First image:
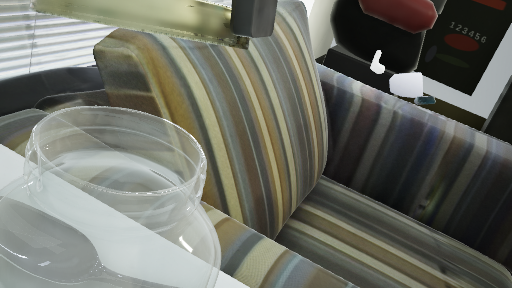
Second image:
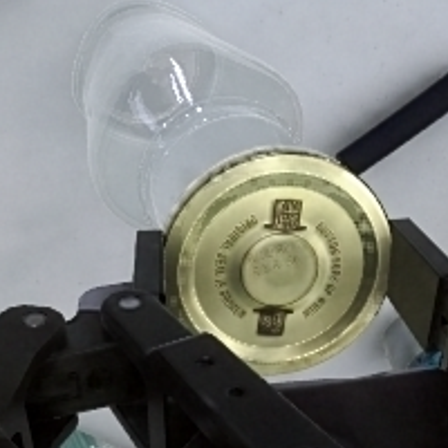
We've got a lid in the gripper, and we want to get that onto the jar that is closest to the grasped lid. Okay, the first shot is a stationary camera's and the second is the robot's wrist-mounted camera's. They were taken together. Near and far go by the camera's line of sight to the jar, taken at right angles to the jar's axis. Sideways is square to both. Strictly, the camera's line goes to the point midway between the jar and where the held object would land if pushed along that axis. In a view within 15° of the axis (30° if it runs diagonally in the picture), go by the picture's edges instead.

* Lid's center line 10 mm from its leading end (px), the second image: (280, 271)
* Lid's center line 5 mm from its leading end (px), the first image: (146, 14)
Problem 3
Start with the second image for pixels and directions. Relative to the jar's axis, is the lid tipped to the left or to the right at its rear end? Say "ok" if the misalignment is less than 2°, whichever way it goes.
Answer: Left
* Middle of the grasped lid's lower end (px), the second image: (273, 258)
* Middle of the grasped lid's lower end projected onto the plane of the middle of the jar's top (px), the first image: (122, 143)
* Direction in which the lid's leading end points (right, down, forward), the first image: [-0.17, 0.97, 0.18]
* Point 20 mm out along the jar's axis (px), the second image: (252, 223)
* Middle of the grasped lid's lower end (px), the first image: (144, 31)
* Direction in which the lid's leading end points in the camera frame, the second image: [-0.01, -0.15, 0.99]
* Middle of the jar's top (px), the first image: (124, 144)
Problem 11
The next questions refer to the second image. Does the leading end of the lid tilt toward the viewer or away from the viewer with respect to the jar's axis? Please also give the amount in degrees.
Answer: Away, 17°
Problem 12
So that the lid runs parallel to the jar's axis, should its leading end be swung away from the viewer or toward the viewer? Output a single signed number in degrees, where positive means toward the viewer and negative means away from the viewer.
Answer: 17
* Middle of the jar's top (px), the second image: (232, 195)
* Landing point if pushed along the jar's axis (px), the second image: (230, 195)
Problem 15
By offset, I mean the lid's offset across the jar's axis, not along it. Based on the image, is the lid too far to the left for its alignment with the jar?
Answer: Yes
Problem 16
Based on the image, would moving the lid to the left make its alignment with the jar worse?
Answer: Yes
